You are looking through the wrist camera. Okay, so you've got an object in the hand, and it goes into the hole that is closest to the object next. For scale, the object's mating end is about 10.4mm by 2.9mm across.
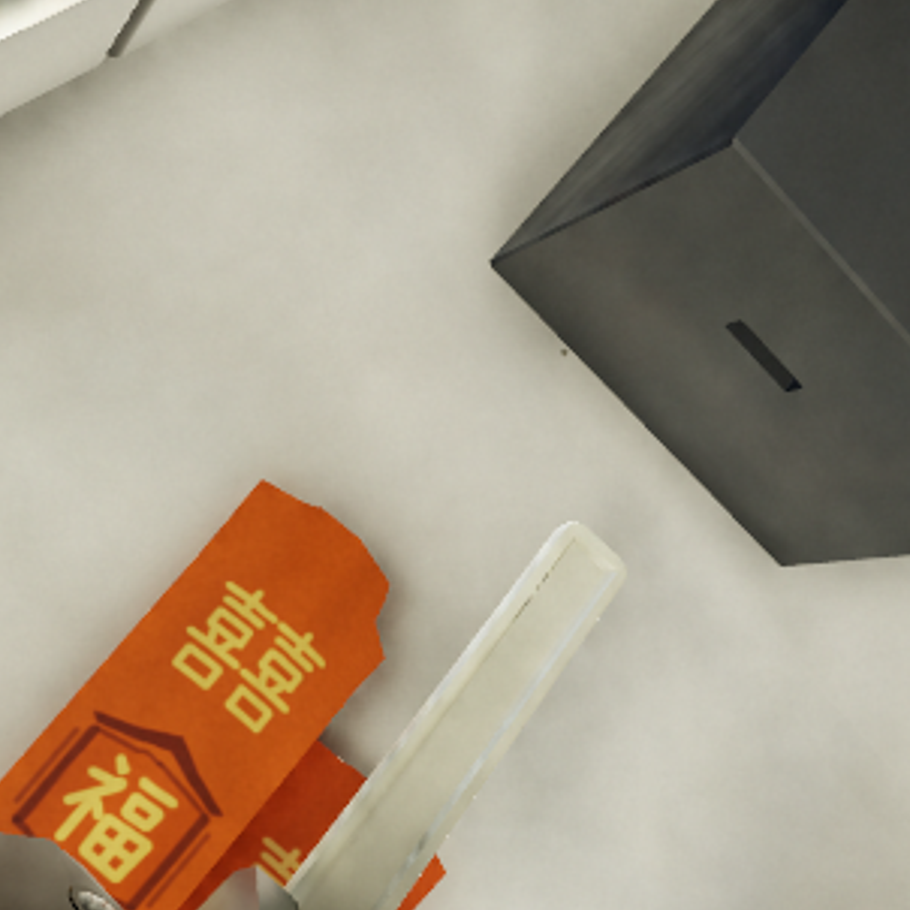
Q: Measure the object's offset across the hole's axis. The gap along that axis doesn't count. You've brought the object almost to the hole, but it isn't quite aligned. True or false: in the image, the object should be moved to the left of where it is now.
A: False
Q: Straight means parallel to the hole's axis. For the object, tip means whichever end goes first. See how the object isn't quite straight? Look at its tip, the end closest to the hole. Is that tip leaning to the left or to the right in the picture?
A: Left
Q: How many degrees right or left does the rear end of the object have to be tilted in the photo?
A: 2.0° left.
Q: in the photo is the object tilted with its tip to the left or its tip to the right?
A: left
